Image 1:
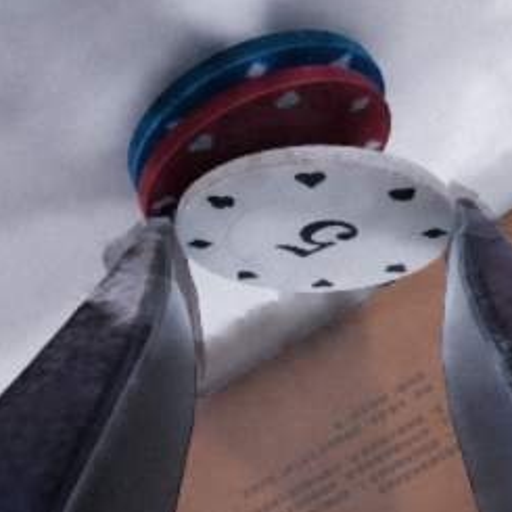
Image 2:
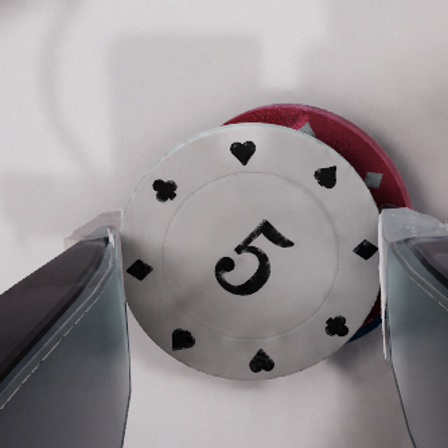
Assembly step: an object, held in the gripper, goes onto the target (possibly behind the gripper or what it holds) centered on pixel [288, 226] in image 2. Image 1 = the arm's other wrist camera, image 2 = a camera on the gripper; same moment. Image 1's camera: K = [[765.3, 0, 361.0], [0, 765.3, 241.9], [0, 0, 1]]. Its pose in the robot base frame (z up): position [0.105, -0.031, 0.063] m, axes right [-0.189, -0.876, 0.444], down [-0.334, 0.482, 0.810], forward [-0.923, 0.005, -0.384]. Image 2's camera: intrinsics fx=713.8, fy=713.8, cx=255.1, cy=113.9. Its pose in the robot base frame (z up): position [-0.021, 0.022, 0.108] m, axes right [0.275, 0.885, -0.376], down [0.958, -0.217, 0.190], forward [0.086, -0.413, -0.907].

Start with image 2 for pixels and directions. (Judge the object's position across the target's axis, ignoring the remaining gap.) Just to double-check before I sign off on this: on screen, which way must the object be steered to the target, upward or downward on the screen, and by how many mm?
Upward, 0.7 mm

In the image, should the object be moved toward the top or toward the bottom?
Top

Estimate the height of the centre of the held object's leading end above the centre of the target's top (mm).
9.8 mm

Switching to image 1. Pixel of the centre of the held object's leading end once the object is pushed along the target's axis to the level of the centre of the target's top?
[289, 167]

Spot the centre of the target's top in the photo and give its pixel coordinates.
[274, 175]

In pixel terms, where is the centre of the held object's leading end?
[317, 220]

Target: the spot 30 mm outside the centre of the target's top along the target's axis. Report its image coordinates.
[366, 352]

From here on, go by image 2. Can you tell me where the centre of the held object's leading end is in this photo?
[251, 250]

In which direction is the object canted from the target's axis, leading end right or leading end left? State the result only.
Left

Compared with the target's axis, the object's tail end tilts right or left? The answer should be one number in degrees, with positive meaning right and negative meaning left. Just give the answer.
+23

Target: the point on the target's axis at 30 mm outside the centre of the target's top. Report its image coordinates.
[205, 308]

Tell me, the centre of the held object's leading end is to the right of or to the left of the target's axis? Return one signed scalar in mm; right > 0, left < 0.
-2.4

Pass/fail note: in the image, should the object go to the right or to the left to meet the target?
To the right

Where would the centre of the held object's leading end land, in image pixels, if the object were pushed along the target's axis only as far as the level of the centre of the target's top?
[274, 228]

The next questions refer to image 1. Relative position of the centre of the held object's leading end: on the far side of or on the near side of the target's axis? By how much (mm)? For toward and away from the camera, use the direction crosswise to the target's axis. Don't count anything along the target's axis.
Near side, 0.1 mm

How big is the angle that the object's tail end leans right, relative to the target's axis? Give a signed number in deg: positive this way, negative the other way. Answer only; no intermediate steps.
-23

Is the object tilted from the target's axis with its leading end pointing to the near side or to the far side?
Far side
